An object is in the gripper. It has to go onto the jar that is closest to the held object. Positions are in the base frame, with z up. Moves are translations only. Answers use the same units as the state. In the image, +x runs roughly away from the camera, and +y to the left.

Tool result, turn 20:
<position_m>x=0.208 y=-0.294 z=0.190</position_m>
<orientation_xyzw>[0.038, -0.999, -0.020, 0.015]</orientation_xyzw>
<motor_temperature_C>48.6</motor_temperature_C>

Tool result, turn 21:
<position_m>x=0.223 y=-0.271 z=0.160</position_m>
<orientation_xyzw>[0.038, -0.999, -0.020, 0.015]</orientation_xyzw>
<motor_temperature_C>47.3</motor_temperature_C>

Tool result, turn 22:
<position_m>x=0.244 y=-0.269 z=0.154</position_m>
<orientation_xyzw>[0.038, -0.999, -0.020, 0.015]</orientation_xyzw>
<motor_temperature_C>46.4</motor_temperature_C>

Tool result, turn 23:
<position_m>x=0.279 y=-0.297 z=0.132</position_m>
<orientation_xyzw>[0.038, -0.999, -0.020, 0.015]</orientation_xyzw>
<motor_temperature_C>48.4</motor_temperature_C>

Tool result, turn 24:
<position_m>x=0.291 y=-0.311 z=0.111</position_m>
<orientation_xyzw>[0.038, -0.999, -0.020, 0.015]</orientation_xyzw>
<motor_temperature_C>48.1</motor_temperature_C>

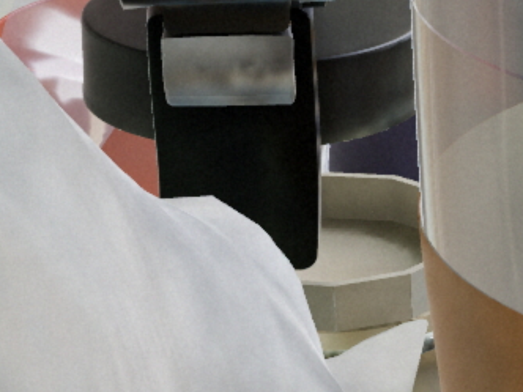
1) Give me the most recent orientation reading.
[0.038, -0.999, -0.020, 0.015]
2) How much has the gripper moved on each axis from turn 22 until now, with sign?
x=0.047 y=-0.042 z=-0.043
